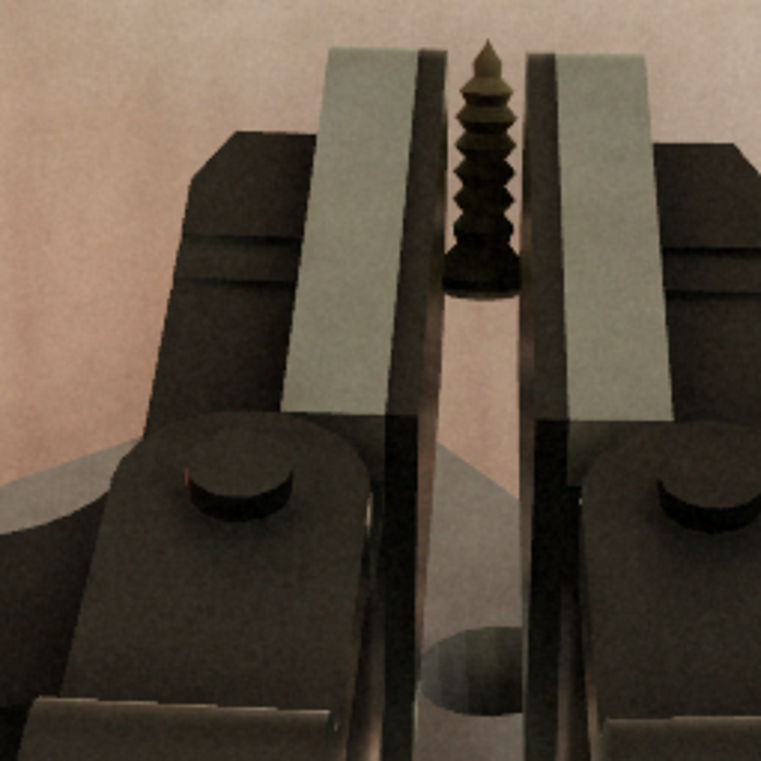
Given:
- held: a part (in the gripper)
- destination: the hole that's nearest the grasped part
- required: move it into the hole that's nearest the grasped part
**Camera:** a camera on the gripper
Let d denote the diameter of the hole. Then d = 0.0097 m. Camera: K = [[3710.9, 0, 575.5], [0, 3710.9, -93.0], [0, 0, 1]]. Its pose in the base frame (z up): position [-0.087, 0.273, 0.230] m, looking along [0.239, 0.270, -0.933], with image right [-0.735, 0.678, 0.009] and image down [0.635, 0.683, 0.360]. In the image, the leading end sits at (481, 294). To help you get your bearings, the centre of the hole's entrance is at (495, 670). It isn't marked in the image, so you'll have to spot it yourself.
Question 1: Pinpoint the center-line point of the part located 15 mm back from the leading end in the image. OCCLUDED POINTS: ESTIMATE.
(488, 38)
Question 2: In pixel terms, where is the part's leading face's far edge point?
(479, 283)
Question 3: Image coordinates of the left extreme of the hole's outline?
(412, 675)
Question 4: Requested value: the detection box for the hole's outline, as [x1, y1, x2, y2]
[412, 626, 577, 716]
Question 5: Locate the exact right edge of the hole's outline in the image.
(577, 665)
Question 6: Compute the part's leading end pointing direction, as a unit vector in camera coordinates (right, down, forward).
[-0.03, 0.99, 0.10]
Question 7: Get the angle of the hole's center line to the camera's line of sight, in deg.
57 deg
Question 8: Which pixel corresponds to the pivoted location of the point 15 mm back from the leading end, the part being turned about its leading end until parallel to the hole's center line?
(469, 57)
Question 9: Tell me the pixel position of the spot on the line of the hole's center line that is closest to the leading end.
(476, 310)
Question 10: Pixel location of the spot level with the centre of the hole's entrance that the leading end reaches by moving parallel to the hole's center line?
(499, 651)
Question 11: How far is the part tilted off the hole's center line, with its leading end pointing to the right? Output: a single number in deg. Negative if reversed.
-4
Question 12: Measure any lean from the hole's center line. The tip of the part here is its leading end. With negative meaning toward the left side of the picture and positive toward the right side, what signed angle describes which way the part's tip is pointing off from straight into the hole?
-4°
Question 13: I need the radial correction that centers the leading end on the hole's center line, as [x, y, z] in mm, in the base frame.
[0.2, -0.2, 2.0]
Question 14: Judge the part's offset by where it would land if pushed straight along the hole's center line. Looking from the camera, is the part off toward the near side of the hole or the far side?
Far side
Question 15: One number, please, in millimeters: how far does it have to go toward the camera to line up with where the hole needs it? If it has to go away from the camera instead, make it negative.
+2.0 mm
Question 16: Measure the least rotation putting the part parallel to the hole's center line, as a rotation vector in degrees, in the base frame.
[-12, 10, 4]
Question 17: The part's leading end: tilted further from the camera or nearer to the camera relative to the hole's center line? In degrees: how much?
Nearer, 15 deg
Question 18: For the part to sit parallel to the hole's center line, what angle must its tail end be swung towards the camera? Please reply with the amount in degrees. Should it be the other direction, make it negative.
15
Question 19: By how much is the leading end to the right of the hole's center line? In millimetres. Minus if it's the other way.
0.3
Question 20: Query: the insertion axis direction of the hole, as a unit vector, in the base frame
[0.65, 0.76, 0.00]
